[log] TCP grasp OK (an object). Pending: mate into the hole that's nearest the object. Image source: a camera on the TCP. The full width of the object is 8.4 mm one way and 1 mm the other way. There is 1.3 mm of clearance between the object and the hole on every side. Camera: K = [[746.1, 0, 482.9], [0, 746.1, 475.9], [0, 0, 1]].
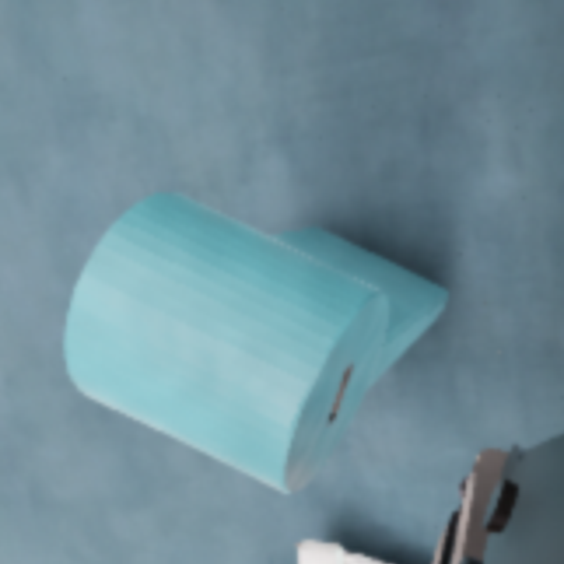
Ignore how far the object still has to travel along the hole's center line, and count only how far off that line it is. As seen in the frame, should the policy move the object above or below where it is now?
Above
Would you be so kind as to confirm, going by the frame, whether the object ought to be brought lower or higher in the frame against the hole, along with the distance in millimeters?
Higher, 4.5 mm
